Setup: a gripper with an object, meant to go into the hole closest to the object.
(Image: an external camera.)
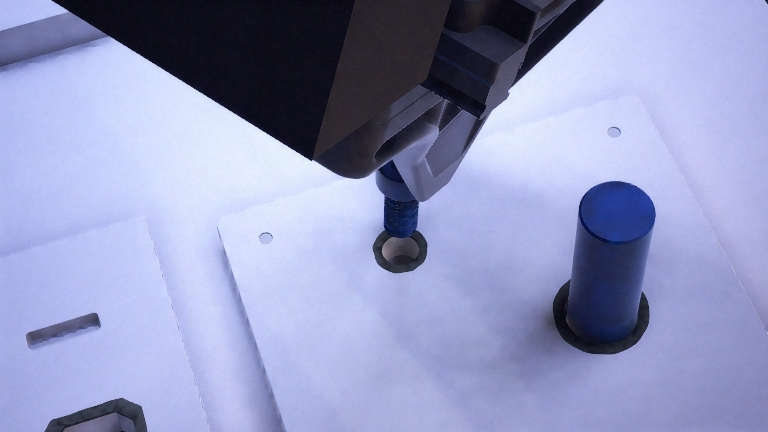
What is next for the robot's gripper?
Tilt the object's rear end 3° left, pivoting on its bottom. Shift the object 6 mm toward the camera. Then push it straight in.
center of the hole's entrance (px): (400, 248)
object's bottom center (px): (400, 225)
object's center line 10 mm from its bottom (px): (401, 202)
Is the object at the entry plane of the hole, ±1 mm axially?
yes
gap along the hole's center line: 1 mm
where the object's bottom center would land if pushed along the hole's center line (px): (400, 227)
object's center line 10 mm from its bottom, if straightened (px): (399, 202)
